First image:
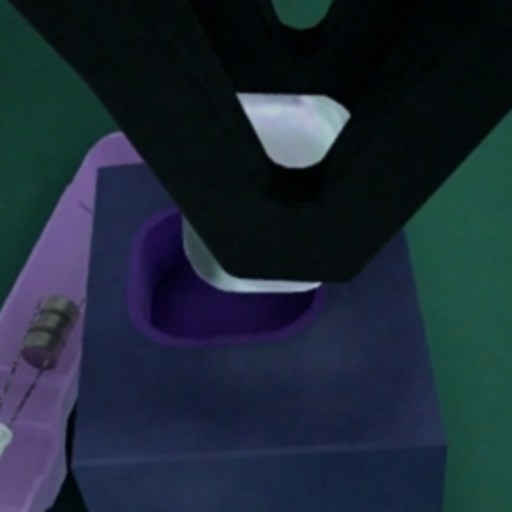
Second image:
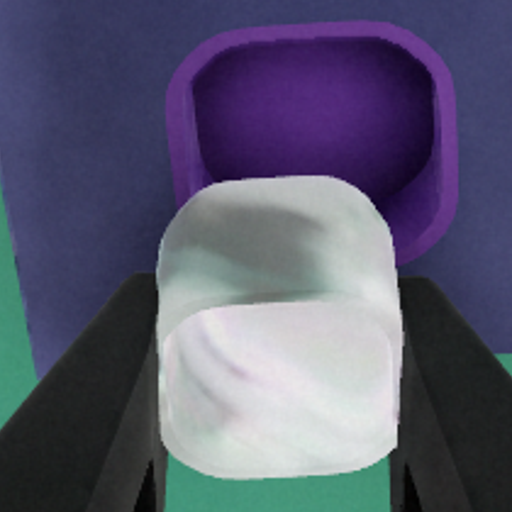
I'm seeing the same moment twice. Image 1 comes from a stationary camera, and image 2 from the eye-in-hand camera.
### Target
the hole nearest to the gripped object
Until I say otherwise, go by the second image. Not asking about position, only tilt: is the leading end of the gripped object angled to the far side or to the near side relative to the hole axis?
near side

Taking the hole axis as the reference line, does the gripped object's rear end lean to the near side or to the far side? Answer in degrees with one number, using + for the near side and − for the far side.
-7

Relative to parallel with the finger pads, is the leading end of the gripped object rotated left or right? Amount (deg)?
0°

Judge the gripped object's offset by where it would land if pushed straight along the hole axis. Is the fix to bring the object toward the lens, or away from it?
Toward the lens, 5 mm.

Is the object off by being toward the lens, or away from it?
Away from the lens, 5 mm.

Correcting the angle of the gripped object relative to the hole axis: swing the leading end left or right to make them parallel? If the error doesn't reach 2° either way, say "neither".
neither

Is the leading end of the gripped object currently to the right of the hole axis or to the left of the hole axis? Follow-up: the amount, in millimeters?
left, 3 mm
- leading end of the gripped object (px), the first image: [261, 246]
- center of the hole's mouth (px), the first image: [224, 267]
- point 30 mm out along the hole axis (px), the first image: [196, 86]
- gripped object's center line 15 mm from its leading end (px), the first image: [267, 155]
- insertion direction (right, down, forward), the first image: [0.18, 0.67, 0.72]
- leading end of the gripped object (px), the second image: [279, 247]
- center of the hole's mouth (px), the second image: [313, 153]
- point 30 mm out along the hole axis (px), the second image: [314, 368]
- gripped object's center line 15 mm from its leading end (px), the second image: [279, 375]
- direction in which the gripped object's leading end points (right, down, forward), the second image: [0.00, -0.51, 0.86]
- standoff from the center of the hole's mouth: 7 mm
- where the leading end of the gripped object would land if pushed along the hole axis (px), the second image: [281, 205]
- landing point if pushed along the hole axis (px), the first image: [266, 282]
